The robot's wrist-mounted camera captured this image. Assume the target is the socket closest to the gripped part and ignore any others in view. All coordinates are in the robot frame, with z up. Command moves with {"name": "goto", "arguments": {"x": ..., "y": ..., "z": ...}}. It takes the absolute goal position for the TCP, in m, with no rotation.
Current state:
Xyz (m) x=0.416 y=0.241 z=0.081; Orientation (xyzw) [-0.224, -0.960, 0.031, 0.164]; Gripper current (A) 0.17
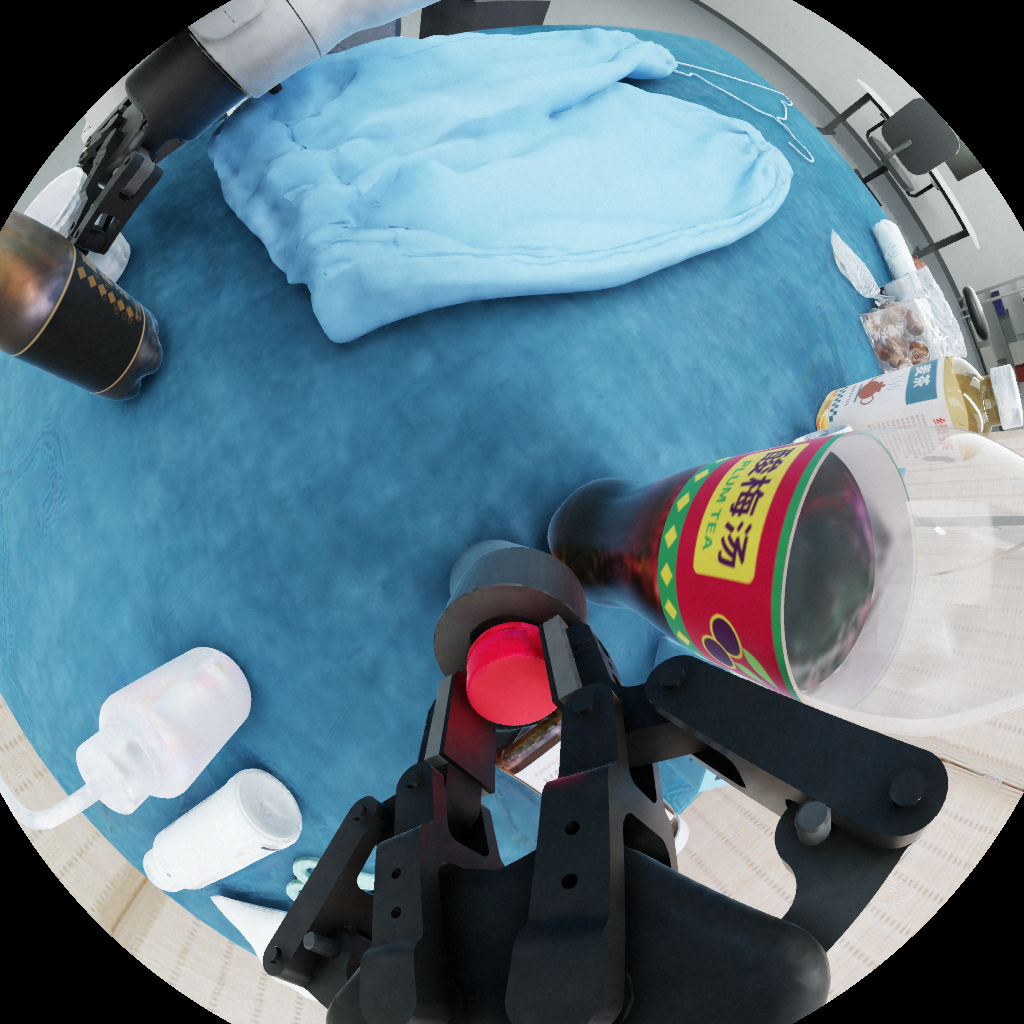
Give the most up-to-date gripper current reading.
0.17 A
